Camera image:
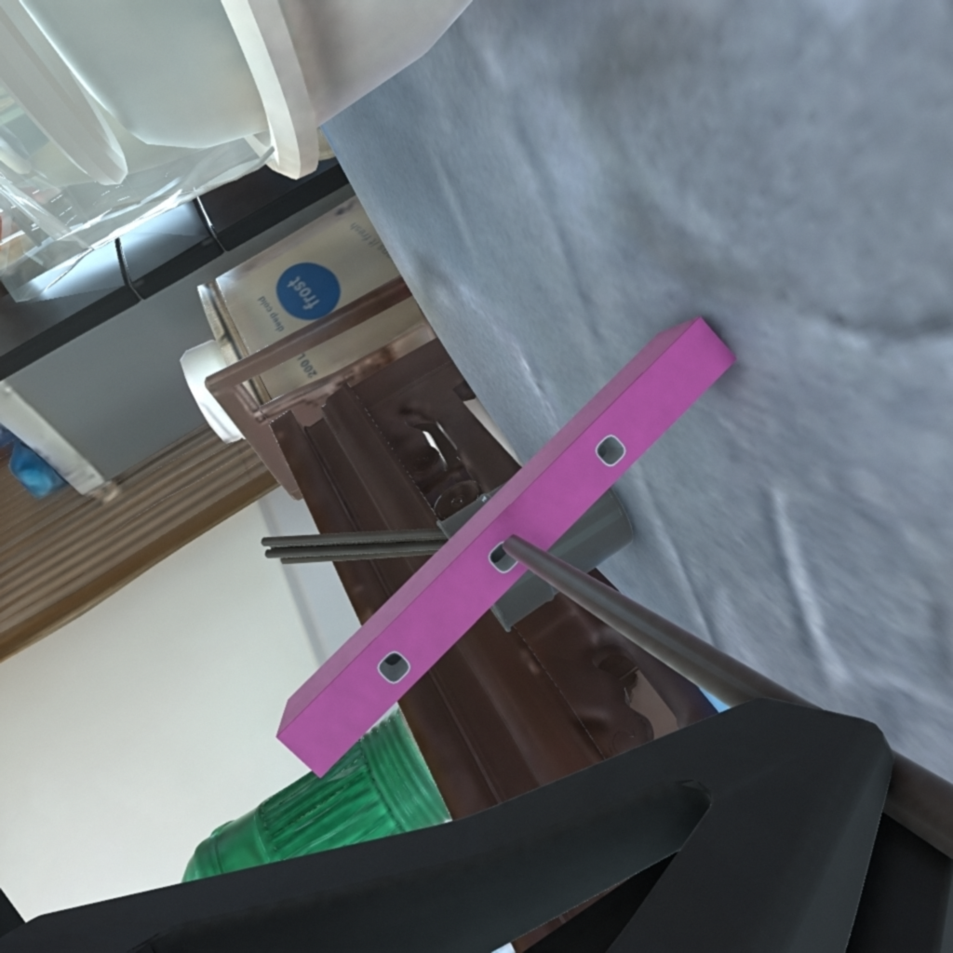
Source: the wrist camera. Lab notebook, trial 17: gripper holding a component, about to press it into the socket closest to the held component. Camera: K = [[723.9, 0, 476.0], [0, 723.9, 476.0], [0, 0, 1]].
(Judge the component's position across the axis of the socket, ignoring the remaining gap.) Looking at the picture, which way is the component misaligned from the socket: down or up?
Up

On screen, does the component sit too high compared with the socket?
Yes

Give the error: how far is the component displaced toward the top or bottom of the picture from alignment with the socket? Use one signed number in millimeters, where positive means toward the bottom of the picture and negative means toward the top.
-4.6 mm

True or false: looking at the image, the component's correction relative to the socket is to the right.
False

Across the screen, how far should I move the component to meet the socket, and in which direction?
1.0 mm to the left
